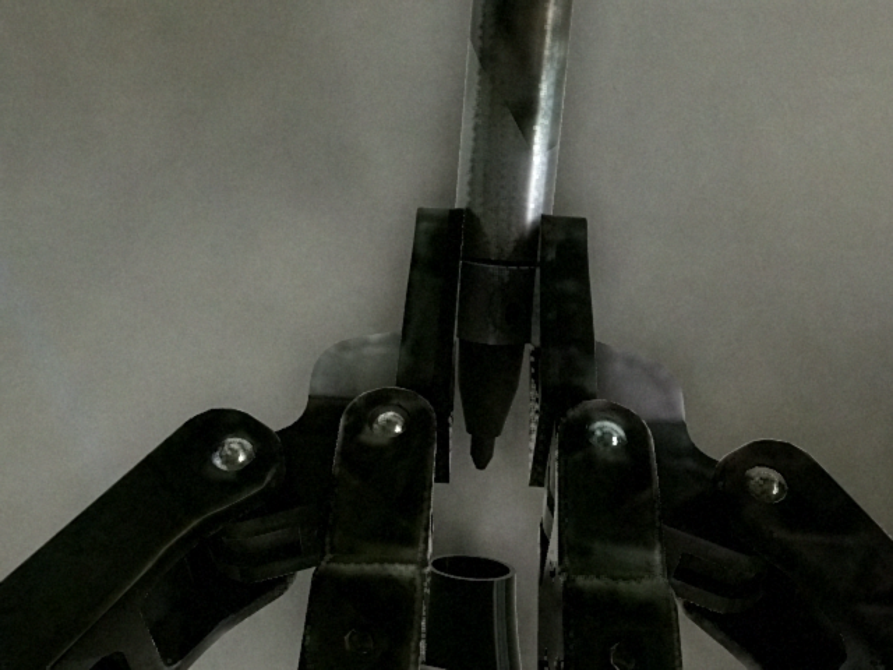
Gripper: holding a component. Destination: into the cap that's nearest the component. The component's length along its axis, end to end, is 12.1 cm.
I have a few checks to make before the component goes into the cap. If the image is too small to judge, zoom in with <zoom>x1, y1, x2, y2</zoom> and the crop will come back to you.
<zoom>260, 260, 610, 610</zoom>
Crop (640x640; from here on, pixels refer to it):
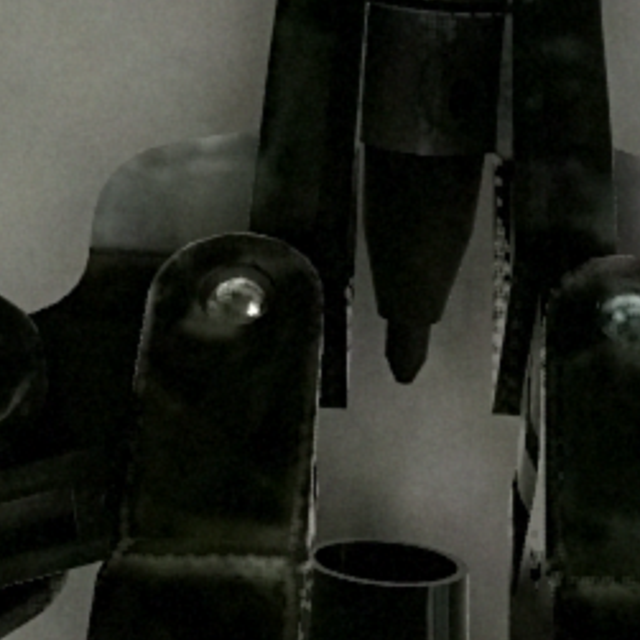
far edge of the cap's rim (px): [387, 542]
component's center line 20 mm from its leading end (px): [422, 175]
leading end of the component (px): [403, 384]

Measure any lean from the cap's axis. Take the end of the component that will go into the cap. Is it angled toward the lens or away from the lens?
Away from the lens

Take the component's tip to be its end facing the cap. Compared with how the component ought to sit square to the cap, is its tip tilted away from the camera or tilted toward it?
Away from the camera
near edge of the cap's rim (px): [384, 582]
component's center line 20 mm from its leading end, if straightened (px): [421, 168]
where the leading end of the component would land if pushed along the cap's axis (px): [388, 570]
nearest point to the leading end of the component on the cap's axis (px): [401, 378]

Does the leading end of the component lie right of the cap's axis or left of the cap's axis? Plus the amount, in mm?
0.3 mm right

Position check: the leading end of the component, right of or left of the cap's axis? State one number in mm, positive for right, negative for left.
0.3
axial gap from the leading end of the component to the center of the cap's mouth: 17.5 mm
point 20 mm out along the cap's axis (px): [403, 351]

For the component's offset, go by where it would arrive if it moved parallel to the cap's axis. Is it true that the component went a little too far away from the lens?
No

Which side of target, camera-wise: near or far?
Near.
